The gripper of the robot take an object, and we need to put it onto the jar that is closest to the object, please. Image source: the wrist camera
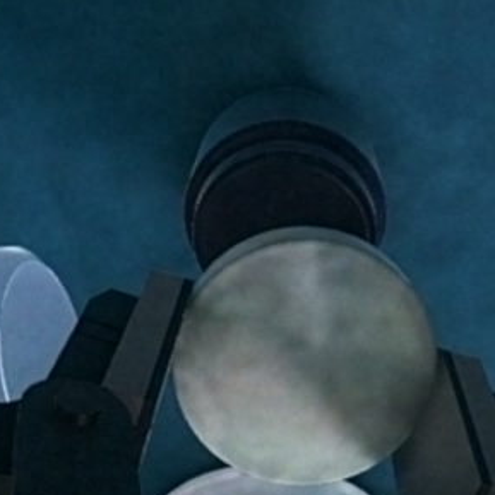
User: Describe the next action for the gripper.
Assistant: Swing the object's rear end 2° to the left and 15° further from the camera, pivoting on its leading end. Shift the object 3.3 mm to the left and 5.7 mm nearer to the camera. Then push it straight on.
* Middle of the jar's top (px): [284, 242]
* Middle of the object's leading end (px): [302, 347]
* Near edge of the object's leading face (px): [302, 225]
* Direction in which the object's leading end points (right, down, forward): [-0.02, -0.09, 1.00]
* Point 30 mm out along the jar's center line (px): [281, 330]
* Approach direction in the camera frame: [0.02, -0.33, 0.94]
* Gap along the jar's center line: 26.0 mm
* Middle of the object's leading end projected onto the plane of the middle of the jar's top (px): [301, 270]
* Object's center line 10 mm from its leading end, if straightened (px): [303, 384]
